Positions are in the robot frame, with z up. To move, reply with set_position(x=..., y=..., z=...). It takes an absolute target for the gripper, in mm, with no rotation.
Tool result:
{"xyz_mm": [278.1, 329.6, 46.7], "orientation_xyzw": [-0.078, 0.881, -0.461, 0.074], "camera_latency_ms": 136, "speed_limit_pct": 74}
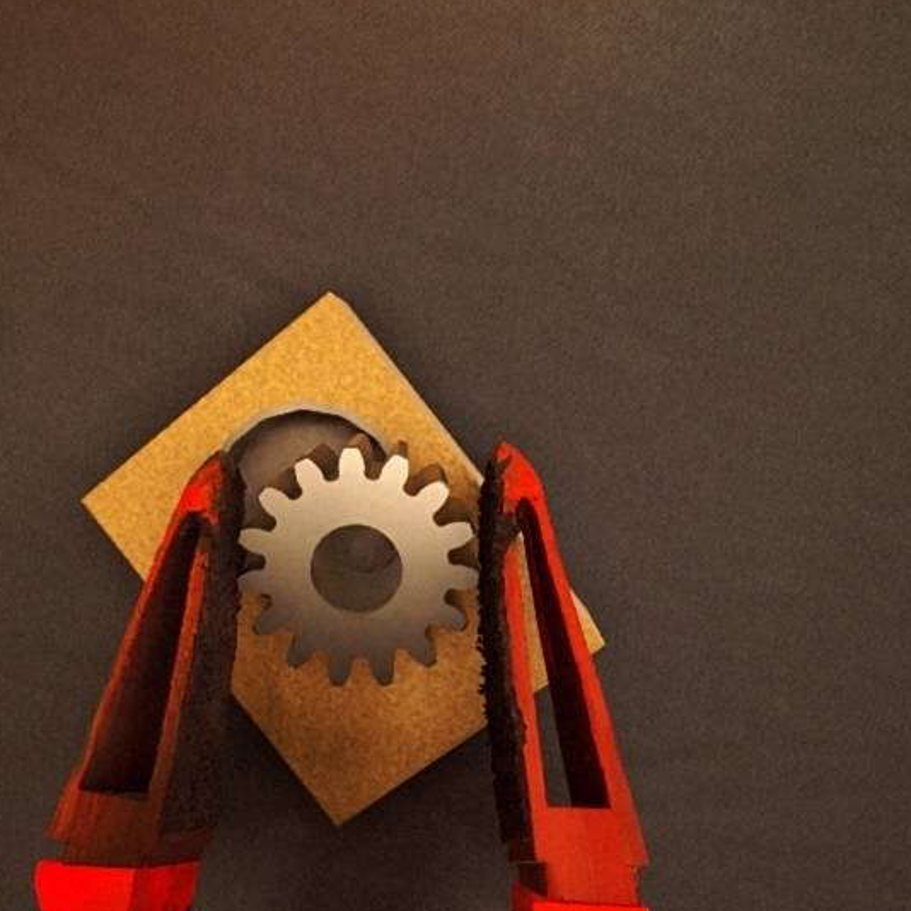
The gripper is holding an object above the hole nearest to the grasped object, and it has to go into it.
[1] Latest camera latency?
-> 136 ms
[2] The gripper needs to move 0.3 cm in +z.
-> set_position(x=278.1, y=329.6, z=49.7)
